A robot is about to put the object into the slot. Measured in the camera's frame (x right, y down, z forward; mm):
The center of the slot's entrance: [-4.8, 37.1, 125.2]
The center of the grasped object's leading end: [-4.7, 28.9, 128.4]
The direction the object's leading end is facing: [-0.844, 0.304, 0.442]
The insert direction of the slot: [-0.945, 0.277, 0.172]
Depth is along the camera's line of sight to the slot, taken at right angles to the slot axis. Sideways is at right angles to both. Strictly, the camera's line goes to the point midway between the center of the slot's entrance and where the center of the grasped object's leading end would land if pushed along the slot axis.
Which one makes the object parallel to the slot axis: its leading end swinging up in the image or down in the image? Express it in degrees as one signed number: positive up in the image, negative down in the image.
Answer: -1
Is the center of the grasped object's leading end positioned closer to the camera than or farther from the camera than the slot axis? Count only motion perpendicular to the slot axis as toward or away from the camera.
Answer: Farther
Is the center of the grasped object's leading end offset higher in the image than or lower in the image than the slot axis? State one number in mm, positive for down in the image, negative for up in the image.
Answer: -8.4
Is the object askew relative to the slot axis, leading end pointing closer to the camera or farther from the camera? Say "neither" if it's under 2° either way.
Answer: Farther
